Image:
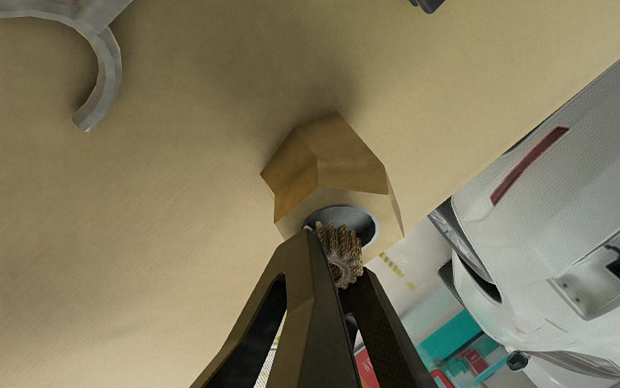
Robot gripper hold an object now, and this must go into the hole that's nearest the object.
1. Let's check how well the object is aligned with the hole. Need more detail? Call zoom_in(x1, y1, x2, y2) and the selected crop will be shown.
zoom_in(230, 120, 420, 310)
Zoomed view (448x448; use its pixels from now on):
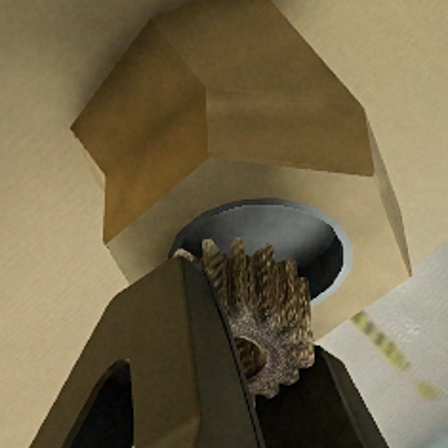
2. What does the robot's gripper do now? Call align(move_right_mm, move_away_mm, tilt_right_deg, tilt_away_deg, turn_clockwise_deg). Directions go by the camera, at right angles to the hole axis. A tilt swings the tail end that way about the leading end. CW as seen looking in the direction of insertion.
align(4.4, -3.3, 1, 5, 0)
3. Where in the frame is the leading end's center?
(228, 296)
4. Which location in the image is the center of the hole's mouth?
(260, 261)
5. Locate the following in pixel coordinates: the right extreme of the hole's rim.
(344, 257)
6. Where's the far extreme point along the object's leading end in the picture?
(232, 350)
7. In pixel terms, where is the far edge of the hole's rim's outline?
(262, 313)
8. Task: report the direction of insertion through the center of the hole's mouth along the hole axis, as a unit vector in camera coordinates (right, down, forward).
[-0.01, -0.71, 0.71]
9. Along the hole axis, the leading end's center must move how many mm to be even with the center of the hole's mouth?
2.8 mm
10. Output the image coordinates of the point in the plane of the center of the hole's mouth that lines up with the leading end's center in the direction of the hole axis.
(227, 279)
